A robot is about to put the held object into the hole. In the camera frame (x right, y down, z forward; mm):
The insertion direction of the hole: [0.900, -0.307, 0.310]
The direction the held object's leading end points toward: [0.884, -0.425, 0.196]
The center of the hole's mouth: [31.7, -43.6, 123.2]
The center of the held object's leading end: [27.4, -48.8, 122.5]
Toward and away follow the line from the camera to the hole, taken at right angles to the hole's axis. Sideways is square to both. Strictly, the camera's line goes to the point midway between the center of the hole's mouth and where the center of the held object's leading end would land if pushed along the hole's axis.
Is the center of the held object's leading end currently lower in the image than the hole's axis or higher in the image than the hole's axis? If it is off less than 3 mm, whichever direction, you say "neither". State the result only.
higher
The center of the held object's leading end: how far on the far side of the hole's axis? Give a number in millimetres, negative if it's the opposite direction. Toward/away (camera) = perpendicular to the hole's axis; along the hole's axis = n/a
2.0
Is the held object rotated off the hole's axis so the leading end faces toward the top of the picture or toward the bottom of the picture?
up
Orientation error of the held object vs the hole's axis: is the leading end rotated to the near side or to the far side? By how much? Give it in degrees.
4° to the near side
